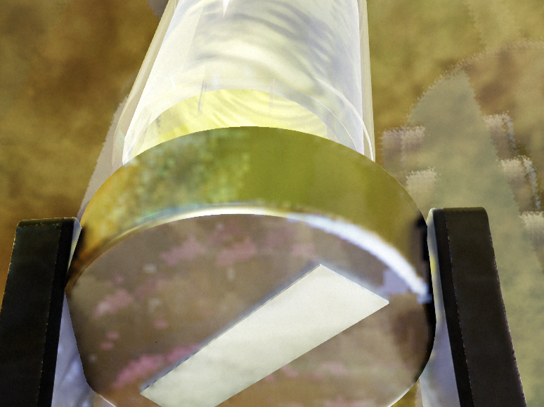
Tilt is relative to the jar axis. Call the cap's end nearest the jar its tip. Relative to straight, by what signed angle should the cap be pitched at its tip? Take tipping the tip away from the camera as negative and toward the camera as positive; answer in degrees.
-6.5°
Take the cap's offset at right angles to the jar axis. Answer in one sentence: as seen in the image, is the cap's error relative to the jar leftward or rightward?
Its error is rightward.
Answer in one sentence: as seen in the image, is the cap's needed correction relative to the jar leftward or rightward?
Its needed correction is leftward.
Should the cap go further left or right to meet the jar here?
left
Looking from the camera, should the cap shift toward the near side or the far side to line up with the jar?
Far side
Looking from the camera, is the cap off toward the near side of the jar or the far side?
Near side
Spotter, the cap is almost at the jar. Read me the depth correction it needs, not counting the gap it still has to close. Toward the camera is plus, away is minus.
-5.2 mm
